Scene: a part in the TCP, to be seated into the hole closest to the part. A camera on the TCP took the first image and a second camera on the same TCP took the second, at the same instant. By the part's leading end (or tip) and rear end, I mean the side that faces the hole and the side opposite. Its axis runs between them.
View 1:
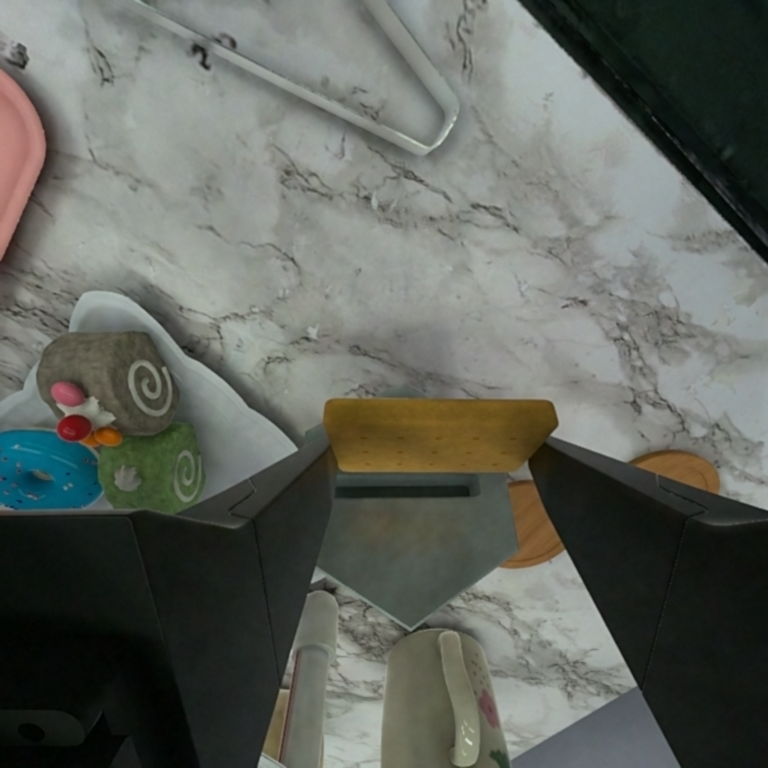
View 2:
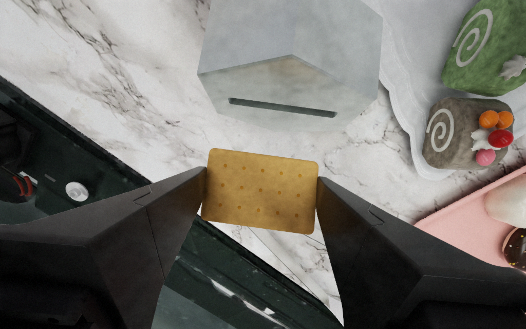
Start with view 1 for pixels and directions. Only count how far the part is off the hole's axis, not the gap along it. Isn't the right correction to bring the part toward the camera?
Yes
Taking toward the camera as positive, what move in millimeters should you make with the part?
2.3 mm
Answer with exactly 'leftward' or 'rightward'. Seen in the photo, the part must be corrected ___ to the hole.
leftward
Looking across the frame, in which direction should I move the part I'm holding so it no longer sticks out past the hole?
To the left.
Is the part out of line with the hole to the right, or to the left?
right
